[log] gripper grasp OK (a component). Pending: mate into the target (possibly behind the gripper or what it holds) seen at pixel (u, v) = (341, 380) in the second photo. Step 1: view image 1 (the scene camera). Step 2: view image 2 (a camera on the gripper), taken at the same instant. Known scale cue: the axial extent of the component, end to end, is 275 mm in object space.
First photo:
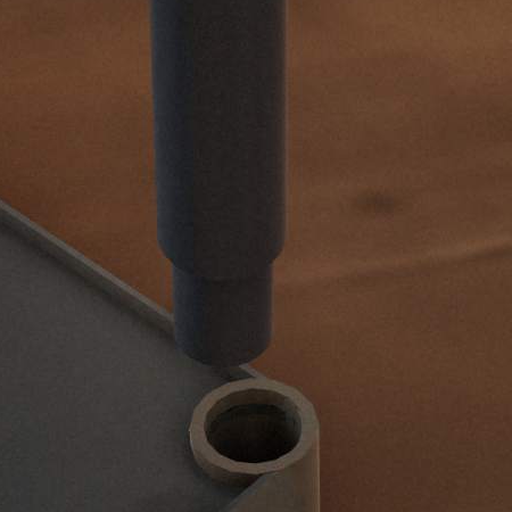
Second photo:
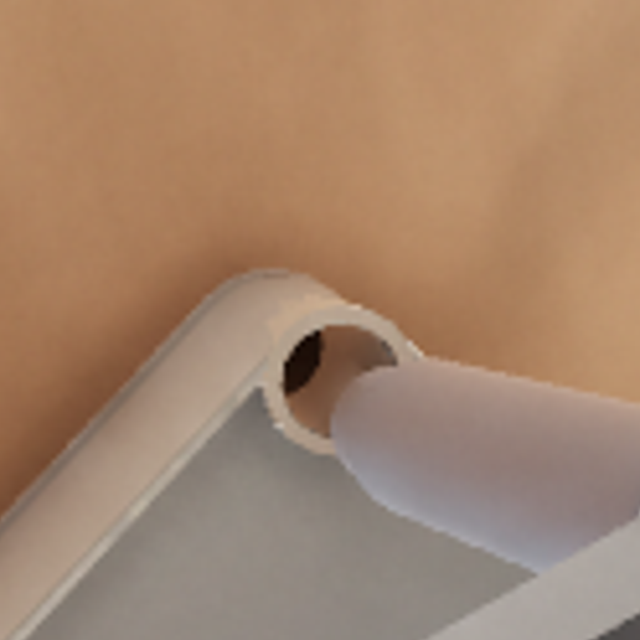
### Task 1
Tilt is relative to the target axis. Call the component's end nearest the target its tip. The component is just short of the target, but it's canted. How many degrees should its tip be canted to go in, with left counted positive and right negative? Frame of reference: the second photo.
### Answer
-2.0°
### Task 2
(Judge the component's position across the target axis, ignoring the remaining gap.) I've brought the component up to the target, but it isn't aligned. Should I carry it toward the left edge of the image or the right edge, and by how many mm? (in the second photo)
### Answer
The left edge, 2.0 mm
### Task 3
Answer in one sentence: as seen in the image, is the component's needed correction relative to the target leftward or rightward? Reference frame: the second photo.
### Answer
Its needed correction is leftward.
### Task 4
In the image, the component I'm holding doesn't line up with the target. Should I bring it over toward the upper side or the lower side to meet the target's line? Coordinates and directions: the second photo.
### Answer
upper
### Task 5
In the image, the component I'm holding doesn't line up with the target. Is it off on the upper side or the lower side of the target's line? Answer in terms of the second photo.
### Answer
lower
